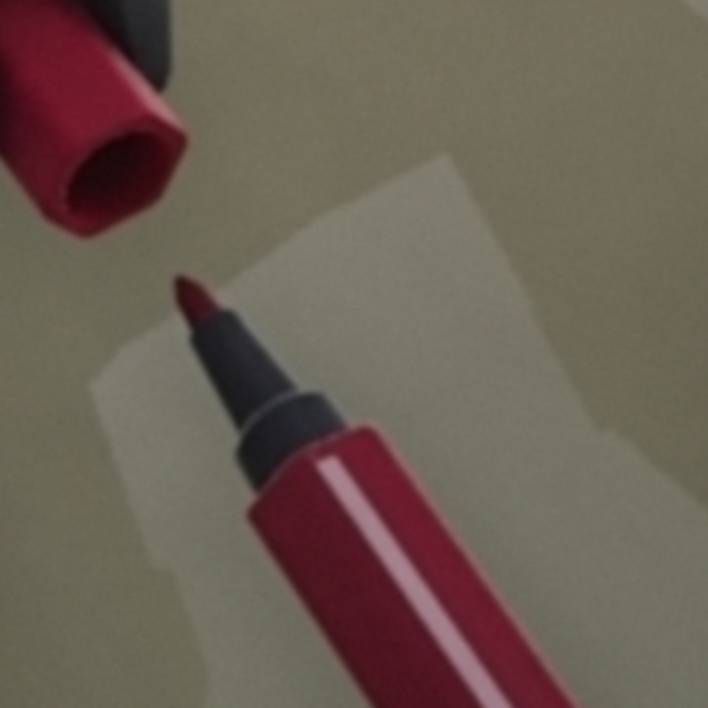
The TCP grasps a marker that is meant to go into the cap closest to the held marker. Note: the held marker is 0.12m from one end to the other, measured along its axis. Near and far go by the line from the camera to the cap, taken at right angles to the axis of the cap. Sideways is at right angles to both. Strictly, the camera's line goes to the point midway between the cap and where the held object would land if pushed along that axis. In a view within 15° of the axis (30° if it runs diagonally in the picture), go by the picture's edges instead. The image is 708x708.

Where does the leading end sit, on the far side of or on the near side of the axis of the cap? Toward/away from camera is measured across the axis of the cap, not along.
far side
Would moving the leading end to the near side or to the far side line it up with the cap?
near side
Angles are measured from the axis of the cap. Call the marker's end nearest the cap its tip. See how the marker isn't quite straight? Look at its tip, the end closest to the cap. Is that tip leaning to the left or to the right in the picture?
Right
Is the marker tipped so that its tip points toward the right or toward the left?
Its tip points toward the right.
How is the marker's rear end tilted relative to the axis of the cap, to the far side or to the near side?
far side
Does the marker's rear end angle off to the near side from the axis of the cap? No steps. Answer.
no
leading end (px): (176, 275)
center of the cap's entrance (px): (117, 178)
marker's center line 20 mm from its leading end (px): (337, 509)
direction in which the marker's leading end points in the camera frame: [-0.53, -0.65, 0.54]
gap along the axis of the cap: 8 mm
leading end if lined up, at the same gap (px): (175, 251)
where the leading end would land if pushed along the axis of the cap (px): (119, 202)
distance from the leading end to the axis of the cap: 3 mm
